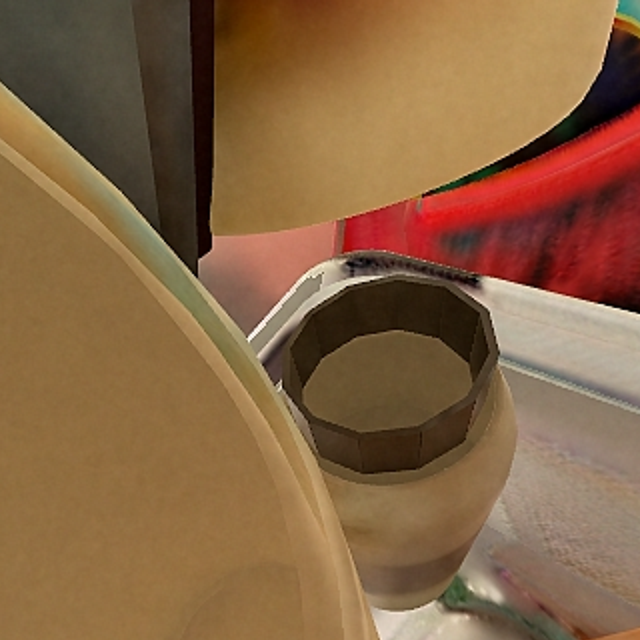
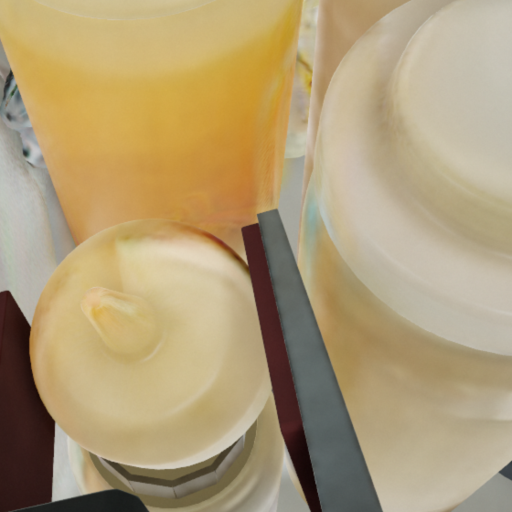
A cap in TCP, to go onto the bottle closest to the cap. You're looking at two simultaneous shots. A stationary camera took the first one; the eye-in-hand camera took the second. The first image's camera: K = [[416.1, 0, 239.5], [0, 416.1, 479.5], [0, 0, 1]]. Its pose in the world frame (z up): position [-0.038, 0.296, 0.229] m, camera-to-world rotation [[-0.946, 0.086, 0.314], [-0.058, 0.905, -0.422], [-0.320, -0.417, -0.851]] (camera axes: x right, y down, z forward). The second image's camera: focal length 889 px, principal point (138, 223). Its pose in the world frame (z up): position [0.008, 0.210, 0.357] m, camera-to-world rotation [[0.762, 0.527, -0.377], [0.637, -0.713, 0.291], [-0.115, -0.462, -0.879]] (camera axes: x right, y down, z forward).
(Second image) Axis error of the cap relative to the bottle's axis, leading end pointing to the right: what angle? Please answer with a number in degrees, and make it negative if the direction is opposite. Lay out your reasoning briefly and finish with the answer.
Leading end at (163, 349)
30 mm back along its center line: (115, 316)
If it were straight, that would be at (145, 282)
The difference has a component of 37.5 px to the left
At about 6.59 px/mm, that's 37.5 / 6.59 = 5.7 mm
Its tail end leans asin(5.7 / 30) = 11° that way, so its leading end points to the right
Answer: 11
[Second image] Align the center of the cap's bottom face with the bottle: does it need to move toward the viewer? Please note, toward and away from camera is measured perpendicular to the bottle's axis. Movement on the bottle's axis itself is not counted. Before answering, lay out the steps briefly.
The second image: leading end at (163, 349), bottle at (163, 401)
The first image: leading end at (343, 141), bottle at (380, 350)
Let g be the gap along the axis, d the offset away from the second image's camera, and s the offset to the right in the second image
s ≈ 2.8 mm
In the second image it looks 8.9 mm out along the axis: 0.29 g + 0.96 d - 0.02 s = 8.9
In the first image it looks 21.8 mm out along the axis: 0.66 g - 0.4 d - 0.64 s = 21.8
Solving: g = 35.0 mm, d = -1.2 mm
Answer: No
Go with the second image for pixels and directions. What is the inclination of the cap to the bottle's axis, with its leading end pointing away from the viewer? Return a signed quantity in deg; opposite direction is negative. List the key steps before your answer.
Leading end at (163, 349)
30 mm back along its center line: (115, 316)
If it were straight, that would be at (145, 282)
The difference has a component of 21.8 px toward the viewer
At about 6.04 px/mm, that's 21.8 / 6.04 = 3.6 mm
Its tail end leans asin(3.6 / 30) = 7° that way, so its leading end points away from the viewer
Answer: 7
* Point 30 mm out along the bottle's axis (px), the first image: (372, 174)
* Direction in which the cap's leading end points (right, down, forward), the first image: [0.29, 0.61, 0.74]
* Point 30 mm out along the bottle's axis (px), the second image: (149, 355)
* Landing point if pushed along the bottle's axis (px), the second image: (177, 403)
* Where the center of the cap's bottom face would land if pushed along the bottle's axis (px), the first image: (364, 359)
